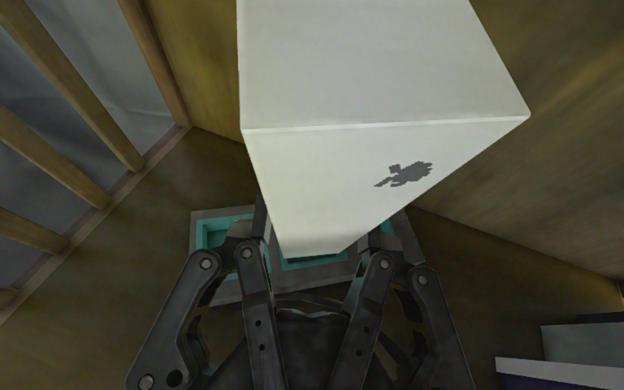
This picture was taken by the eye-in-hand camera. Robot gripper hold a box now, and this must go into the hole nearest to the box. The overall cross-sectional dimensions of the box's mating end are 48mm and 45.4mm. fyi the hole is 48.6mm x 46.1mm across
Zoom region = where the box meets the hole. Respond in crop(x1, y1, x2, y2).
crop(140, 20, 510, 390)
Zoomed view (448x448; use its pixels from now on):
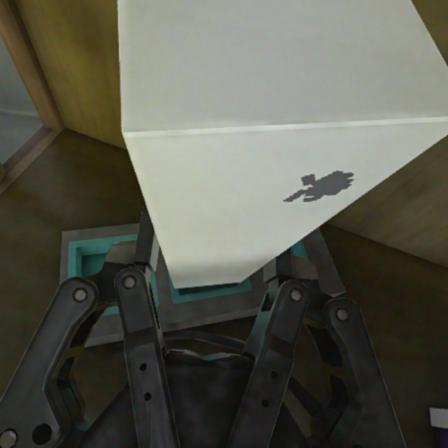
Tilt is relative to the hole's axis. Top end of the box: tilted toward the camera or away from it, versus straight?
Toward
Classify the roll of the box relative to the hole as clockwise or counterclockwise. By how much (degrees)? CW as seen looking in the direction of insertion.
clockwise, 4 deg
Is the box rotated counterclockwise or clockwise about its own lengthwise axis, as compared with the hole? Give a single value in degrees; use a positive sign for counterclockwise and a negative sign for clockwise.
-4
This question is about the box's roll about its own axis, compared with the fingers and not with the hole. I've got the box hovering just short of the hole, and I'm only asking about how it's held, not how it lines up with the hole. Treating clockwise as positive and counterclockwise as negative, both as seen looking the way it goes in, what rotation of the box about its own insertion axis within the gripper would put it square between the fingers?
10°
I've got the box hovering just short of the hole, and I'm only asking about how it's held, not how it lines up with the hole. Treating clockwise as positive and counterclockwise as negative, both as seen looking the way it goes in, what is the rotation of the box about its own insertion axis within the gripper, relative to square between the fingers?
-10°
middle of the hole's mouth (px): (205, 259)
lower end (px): (204, 253)
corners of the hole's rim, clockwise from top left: (169, 235), (229, 228), (243, 284), (177, 295)
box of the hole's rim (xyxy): [169, 228, 243, 295]
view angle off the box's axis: 13 deg
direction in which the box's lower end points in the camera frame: [-0.07, 0.36, 0.93]
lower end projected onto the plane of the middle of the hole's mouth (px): (202, 258)
